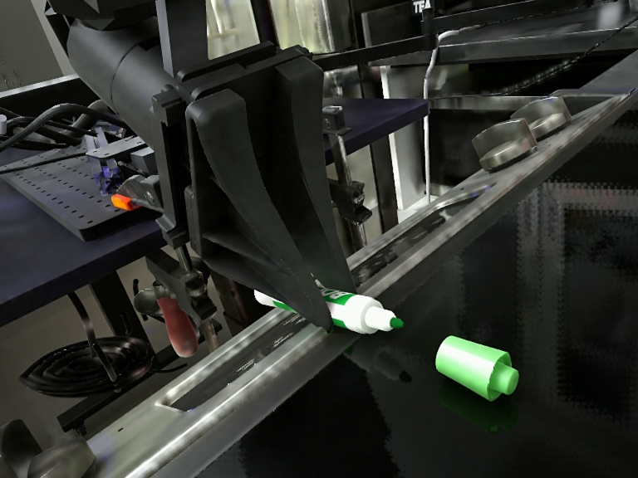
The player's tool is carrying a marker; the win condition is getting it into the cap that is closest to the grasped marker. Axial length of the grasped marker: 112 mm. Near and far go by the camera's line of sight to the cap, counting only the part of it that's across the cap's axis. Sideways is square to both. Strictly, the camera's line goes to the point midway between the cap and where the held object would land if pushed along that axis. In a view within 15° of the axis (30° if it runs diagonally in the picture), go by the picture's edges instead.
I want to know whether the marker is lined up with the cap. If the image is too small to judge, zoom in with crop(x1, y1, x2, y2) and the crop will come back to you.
crop(330, 280, 470, 420)
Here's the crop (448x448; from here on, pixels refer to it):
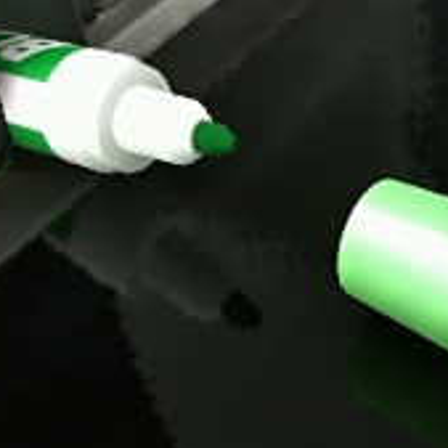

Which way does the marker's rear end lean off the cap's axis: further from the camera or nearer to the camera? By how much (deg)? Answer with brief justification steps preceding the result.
Leading end at [235, 144]
30 mm back along its center line: [85, 105]
If it were straight, that would be at [72, 77]
The difference has a component of 19.3 px further from the camera
At about 4.08 px/mm, that's 19.3 / 4.08 = 4.7 mm
Its rear end leans asin(4.7 / 30) = 9° that way, so its leading end points nearer to the camera
Final answer: further, 9°

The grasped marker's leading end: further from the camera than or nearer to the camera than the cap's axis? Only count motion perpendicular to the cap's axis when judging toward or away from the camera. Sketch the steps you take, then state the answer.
Leading end at [235, 144], cap at [371, 237]
Gap along the axis ≈ 19.7 mm
Pushed straight in, it lands at [362, 197]
Its miss has a component of 22.8 px nearer to the camera
Scale that way ≈ 3.63 px/mm
Offset = 22.8 / 3.63 = 6.3 mm
Final answer: nearer
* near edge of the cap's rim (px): [347, 227]
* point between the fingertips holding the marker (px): [48, 117]
